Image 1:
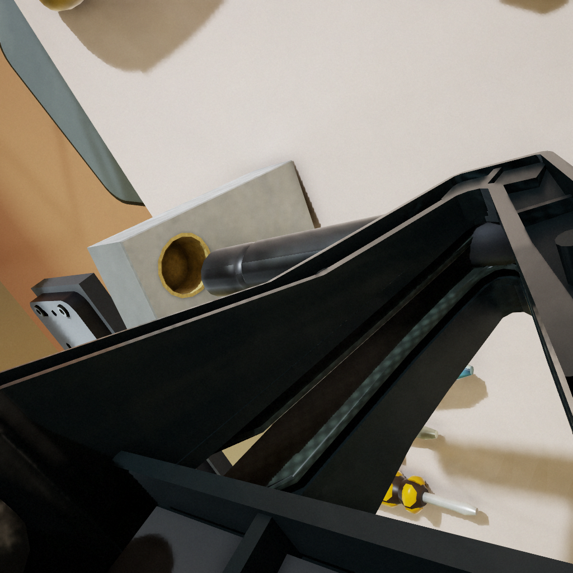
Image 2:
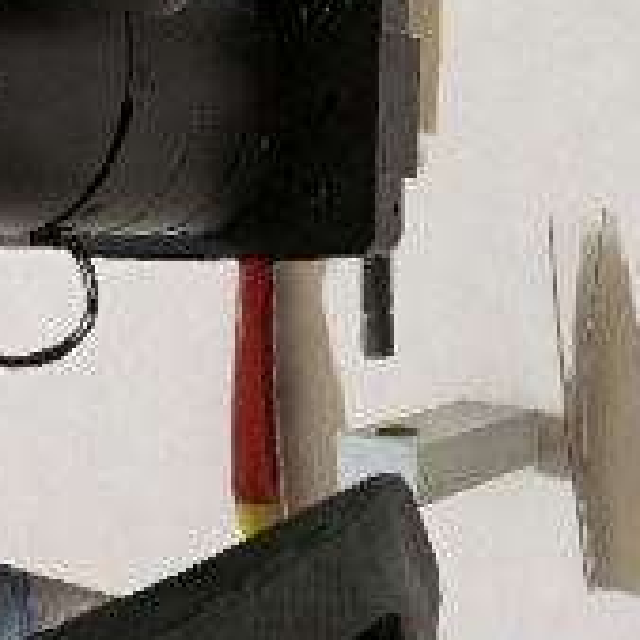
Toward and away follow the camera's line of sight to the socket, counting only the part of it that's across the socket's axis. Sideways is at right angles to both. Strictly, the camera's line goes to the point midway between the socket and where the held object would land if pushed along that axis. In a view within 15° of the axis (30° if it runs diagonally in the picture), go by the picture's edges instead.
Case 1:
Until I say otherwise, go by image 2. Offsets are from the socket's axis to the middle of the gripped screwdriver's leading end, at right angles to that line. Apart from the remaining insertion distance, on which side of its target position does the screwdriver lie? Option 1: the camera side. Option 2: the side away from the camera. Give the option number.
1
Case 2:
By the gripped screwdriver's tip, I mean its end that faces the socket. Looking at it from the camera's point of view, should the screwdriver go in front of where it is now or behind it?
behind
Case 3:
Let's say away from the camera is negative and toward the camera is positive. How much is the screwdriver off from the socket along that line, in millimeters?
+6.4 mm
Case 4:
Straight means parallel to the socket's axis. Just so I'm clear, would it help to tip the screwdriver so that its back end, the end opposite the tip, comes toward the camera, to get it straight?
Yes
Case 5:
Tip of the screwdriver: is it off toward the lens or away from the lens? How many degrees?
Toward the lens, 2°
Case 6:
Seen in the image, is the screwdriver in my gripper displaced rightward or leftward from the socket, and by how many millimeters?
Leftward, 5.8 mm
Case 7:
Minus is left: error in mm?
-5.8 mm
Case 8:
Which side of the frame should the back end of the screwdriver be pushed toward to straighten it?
Right
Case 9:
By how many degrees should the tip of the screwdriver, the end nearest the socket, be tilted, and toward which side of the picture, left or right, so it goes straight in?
2° to the left
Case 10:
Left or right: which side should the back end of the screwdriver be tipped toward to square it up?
Right
